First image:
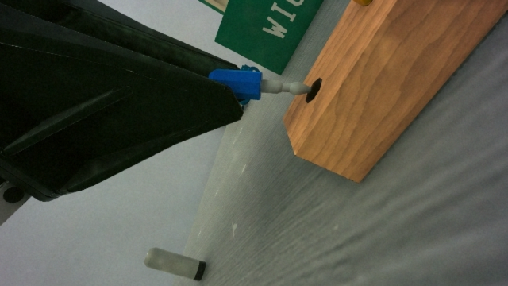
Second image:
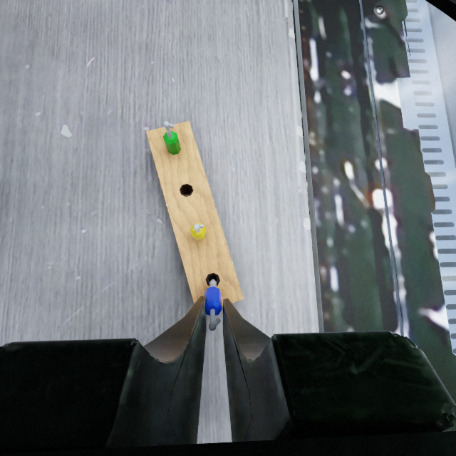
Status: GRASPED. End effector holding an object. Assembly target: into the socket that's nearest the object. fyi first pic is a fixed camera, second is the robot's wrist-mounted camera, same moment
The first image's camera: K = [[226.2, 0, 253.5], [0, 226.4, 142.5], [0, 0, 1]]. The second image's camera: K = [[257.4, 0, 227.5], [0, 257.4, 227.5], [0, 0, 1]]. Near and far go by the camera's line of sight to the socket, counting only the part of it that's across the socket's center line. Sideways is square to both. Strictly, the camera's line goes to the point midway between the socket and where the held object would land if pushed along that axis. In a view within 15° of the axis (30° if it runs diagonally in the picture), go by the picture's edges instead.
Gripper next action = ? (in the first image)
Tilt the object's rear end 22.5 degrees up in the image and 10.5 degrees toward the camera, pivoting on its leading end. Then guide it straight in.
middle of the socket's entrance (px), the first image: (313, 90)
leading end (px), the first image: (311, 89)
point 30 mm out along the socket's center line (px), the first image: (232, 48)
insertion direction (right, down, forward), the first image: [0.90, 0.39, 0.21]
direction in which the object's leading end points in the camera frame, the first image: [0.99, 0.09, -0.09]
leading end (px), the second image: (213, 280)
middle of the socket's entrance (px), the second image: (212, 280)
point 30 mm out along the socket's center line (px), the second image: (212, 282)
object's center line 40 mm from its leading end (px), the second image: (212, 316)
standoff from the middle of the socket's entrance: 1.0 mm
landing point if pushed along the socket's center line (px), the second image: (213, 280)
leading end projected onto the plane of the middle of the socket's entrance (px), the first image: (313, 90)
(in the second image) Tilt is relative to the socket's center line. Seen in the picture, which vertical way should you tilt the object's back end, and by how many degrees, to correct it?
Up, 24.7°
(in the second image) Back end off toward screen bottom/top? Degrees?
Toward screen bottom, 24.7°
